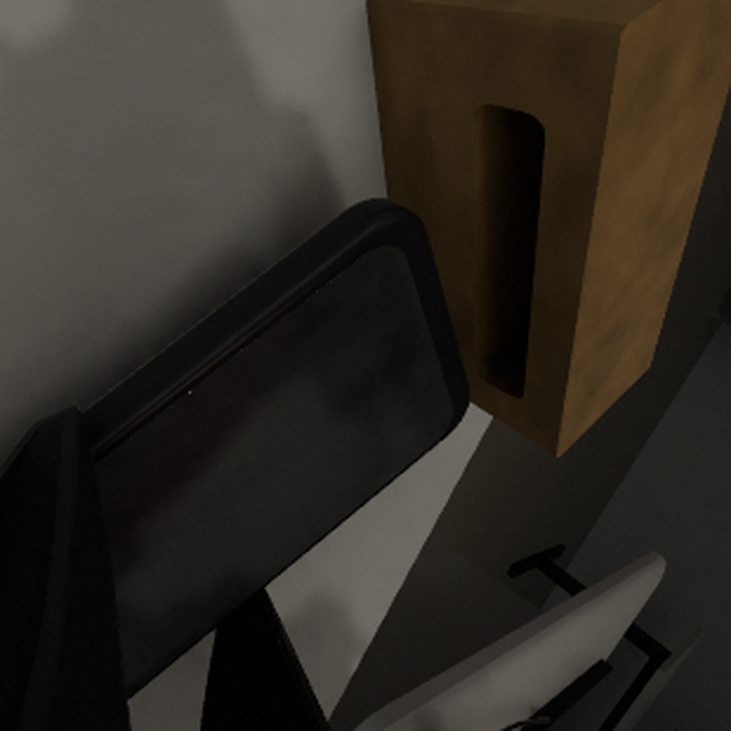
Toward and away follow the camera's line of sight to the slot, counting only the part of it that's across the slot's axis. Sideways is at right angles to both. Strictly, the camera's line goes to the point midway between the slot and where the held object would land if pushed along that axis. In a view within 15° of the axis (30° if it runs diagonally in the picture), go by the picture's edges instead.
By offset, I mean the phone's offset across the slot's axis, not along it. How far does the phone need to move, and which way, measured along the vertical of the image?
2 mm toward the bottom
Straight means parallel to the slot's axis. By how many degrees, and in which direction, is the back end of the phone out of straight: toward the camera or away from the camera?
12.2°, away from the camera
